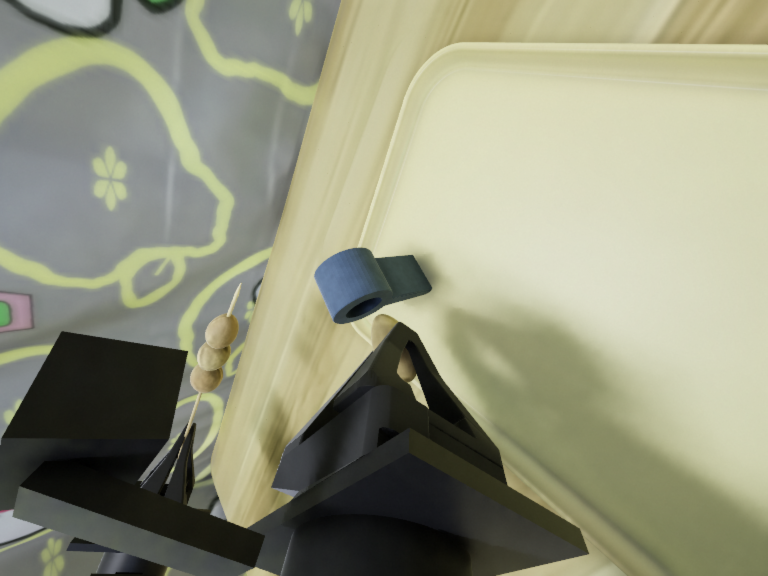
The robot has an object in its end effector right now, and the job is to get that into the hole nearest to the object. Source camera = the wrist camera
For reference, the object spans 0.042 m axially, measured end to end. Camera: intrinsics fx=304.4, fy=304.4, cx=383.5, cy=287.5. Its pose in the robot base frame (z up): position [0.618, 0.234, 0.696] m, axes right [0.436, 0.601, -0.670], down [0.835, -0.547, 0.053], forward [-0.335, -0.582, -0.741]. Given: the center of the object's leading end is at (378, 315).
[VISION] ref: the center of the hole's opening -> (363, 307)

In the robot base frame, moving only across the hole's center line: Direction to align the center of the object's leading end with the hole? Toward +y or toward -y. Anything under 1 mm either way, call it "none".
-y
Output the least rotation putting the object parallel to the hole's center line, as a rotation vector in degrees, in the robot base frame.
[0, -1, 1]
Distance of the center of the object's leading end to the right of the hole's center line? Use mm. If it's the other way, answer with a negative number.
+6
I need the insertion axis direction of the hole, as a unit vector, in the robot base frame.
[-1.00, 0.00, 0.00]
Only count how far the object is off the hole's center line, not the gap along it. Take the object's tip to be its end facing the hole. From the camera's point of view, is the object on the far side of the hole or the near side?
The near side
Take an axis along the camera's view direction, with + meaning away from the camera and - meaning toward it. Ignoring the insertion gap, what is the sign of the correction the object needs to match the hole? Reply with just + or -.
+
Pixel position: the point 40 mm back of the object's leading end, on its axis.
(409, 377)
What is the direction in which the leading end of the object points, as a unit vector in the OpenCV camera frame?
[-0.44, -0.85, 0.31]
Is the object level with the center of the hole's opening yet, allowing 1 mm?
no
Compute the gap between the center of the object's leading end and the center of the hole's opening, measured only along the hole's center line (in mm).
10 mm
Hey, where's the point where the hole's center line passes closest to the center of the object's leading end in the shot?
(370, 321)
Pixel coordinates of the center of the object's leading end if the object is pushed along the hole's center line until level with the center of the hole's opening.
(371, 301)
